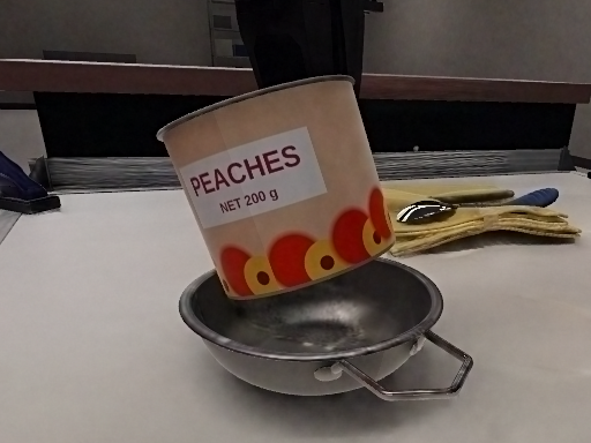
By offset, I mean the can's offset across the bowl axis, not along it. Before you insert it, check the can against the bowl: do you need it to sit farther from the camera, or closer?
Farther
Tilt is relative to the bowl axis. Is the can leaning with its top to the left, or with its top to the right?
Top to the left
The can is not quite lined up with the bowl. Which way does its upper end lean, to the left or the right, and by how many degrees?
To the left, 18°
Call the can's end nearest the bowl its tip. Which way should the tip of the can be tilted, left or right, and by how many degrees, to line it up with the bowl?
Left, 18 degrees
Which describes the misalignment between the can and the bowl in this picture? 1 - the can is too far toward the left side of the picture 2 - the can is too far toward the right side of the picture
1
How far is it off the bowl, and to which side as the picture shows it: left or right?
0.9 mm to the left
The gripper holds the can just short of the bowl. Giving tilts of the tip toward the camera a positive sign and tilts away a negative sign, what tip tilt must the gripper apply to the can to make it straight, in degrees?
-10°
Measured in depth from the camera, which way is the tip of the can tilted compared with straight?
Toward the camera
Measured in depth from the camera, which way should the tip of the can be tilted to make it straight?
Away from the camera
